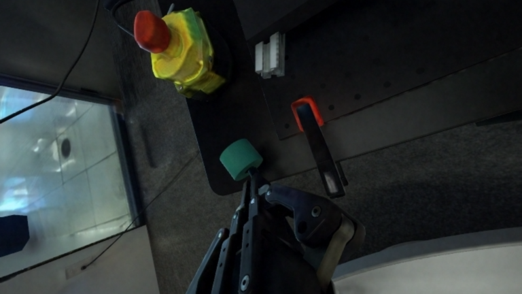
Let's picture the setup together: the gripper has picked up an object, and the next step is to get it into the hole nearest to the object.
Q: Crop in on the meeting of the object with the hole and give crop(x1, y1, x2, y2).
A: crop(190, 130, 290, 230)
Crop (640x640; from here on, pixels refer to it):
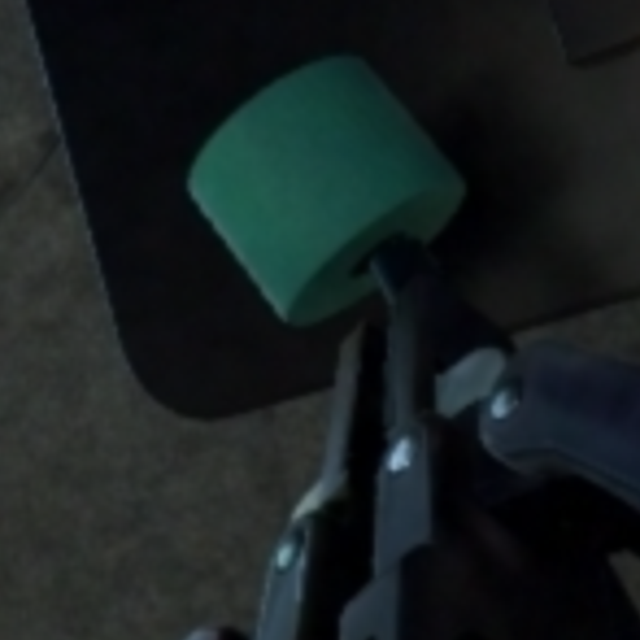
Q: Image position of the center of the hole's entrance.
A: [378, 254]
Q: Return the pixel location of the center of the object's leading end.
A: [396, 254]
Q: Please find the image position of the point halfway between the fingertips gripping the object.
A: [429, 339]
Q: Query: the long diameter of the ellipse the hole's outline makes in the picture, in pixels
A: 73 px
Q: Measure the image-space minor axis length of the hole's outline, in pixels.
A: 18 px
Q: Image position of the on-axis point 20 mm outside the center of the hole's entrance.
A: [452, 347]
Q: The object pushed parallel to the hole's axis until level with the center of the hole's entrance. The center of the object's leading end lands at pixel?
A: [389, 246]
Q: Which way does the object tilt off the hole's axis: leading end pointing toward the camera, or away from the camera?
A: away
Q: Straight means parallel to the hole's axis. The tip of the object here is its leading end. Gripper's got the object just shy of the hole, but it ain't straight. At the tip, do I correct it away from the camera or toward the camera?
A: Toward
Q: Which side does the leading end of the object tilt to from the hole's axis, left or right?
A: right
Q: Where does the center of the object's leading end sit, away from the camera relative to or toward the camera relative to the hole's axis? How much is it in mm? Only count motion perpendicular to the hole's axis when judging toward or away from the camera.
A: Unclear from this view: probably between 4 mm toward and 9 mm away. I'd look again from closer, or from another side.
